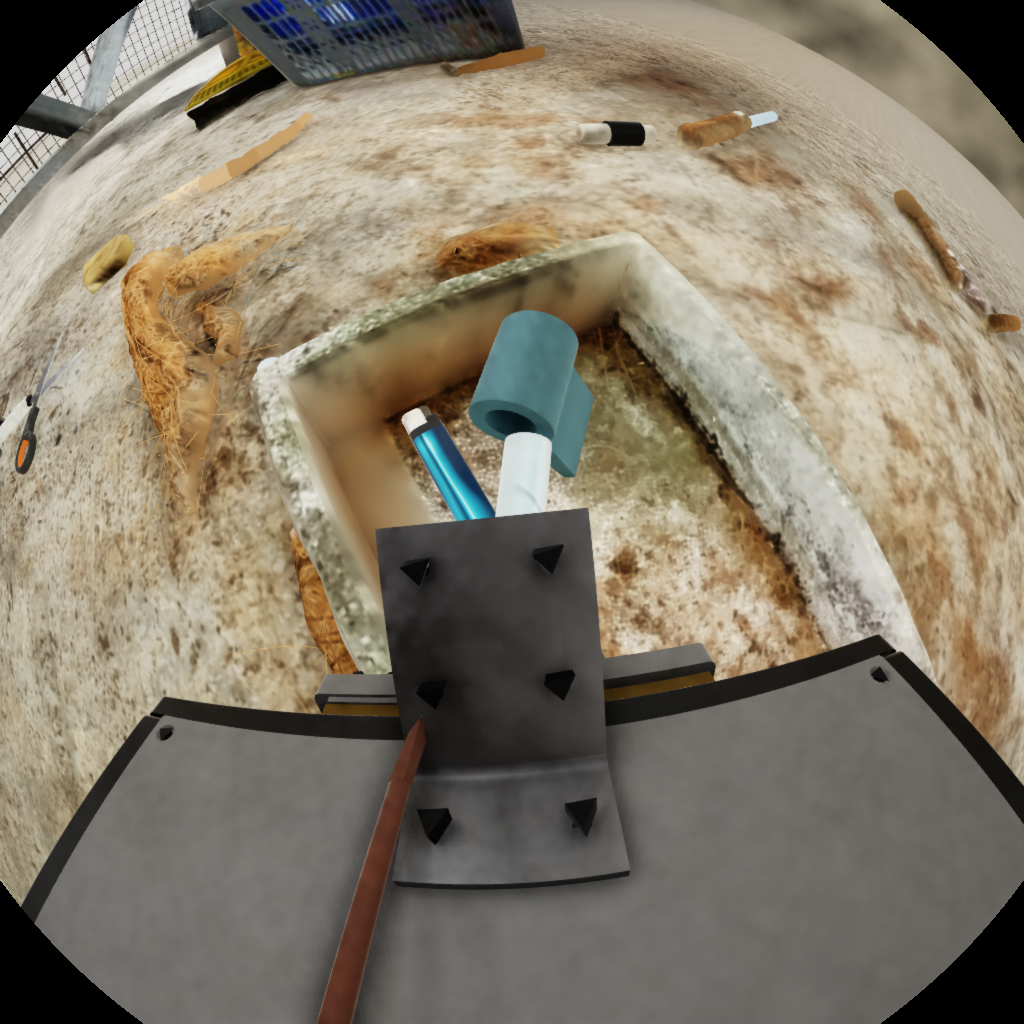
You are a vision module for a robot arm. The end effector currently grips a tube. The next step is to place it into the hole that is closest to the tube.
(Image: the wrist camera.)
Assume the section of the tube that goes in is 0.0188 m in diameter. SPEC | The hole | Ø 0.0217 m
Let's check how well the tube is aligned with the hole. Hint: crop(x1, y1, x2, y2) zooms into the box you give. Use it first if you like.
crop(460, 370, 640, 550)
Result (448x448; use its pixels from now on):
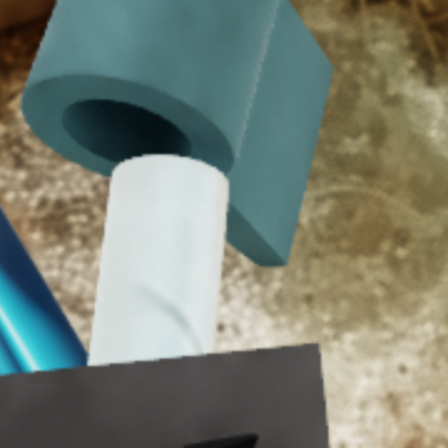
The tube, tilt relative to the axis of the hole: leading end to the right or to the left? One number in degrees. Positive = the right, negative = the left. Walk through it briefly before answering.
Leading end at (170, 179)
20 mm back along its center line: (158, 296)
If it were straight, that would be at (137, 292)
The difference has a component of 21.6 px to the right
At about 6.45 px/mm, that's 21.6 / 6.45 = 3.3 mm
Its back end leans asin(3.3 / 20) = 9° that way, so its leading end points to the left
Final answer: -9
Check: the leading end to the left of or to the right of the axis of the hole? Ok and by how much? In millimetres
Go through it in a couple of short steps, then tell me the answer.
Leading end at (170, 179), hole at (126, 136)
Gap along the axis ≈ 4.0 mm
Pushed straight in, it lands at (176, 158)
Its miss has a component of 54.9 px to the right
Scale that way ≈ 6.19 px/mm
Offset = 54.9 / 6.19 = 8.9 mm
Final answer: right, 8.9 mm
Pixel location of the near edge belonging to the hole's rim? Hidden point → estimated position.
(134, 104)
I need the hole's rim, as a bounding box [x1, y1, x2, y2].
[61, 99, 192, 170]
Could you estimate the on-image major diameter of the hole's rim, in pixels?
136 px
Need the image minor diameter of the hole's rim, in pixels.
61 px
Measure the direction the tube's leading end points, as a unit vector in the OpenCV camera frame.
[0.11, -0.96, 0.26]
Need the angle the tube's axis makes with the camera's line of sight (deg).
65°
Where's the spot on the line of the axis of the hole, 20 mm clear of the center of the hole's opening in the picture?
(91, 246)
